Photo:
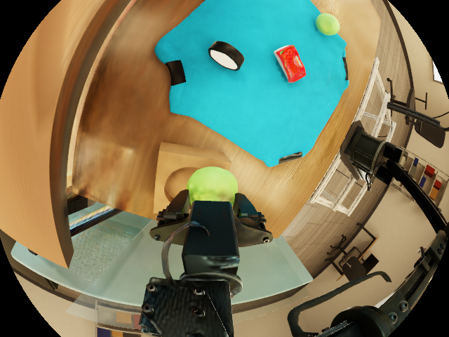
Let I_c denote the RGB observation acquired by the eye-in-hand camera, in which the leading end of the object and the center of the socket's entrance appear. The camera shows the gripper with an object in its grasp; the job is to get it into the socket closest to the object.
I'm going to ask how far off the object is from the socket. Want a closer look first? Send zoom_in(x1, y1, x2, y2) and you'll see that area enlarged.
zoom_in(150, 130, 280, 260)
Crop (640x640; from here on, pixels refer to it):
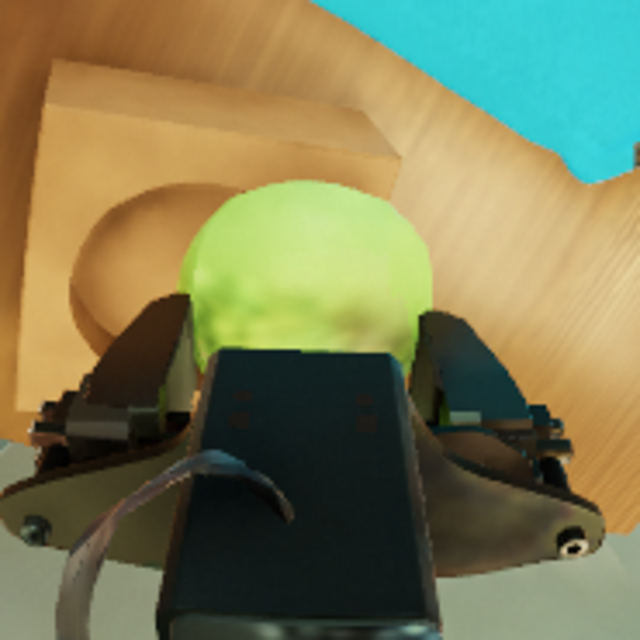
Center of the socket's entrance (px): (192, 296)
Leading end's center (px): (307, 296)
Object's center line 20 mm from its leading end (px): (307, 346)
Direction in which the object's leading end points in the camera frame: [-0.06, -0.45, 0.89]
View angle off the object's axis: 34.4°
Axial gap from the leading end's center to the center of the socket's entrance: 15.1 mm
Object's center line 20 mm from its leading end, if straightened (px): (328, 344)
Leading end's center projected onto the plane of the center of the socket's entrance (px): (294, 264)
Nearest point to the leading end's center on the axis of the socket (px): (199, 330)
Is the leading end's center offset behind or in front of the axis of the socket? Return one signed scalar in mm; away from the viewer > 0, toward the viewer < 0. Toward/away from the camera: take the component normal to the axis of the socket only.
-0.3
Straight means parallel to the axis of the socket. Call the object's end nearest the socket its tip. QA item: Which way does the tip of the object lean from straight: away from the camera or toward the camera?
The tip leans 2.8° away from the camera.
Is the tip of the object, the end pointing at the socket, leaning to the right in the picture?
Yes
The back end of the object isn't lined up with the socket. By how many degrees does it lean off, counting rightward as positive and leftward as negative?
-13.5°
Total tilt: 13.8°
